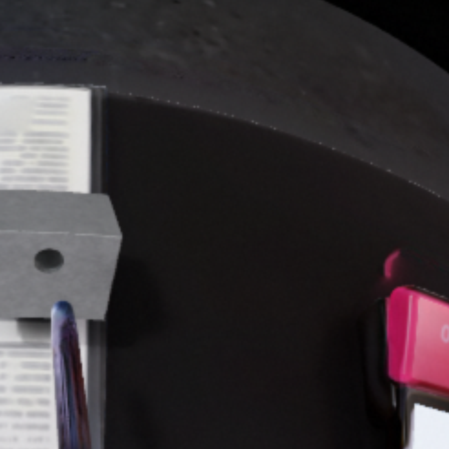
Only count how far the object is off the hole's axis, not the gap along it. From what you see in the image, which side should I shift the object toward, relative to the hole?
The left

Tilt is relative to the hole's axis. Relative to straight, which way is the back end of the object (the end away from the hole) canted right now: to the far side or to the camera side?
Camera side

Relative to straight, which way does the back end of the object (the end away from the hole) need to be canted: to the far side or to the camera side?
Far side

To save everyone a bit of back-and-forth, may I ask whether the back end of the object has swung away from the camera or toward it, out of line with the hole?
Toward
